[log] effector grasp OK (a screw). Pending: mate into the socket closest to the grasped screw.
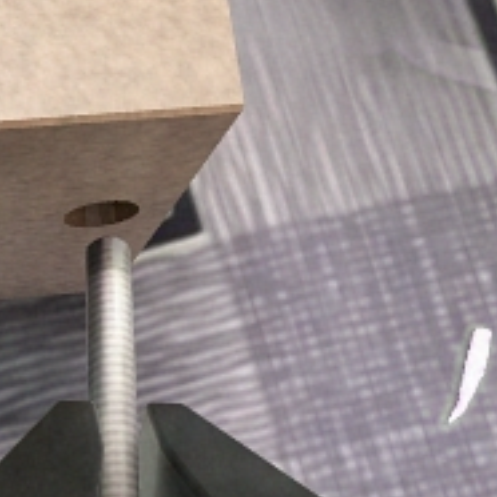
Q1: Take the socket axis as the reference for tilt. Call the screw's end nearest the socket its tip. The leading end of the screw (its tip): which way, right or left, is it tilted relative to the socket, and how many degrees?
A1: Right, 5°
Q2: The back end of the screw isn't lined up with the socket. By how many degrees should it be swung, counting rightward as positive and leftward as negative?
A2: +5°
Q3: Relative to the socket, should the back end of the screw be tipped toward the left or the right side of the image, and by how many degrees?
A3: Toward the right side, 5 degrees
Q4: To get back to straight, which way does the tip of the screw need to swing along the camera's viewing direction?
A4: Toward the camera
